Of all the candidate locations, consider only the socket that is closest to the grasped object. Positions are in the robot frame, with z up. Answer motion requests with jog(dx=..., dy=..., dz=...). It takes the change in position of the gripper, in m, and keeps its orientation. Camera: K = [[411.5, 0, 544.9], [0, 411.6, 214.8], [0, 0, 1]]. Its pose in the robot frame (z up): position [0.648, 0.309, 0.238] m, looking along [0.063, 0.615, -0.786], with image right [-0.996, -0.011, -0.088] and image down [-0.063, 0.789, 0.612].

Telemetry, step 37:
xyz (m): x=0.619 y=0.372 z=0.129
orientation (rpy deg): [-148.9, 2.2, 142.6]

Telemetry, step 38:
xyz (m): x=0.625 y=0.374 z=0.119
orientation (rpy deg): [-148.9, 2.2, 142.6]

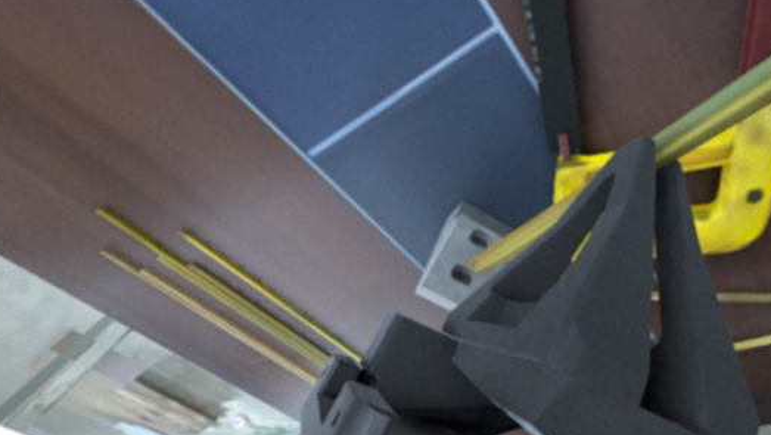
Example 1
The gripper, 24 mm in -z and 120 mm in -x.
jog(dx=-0.120, dy=0.000, dz=-0.024)
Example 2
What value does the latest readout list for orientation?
[-148.9, 2.2, 142.6]
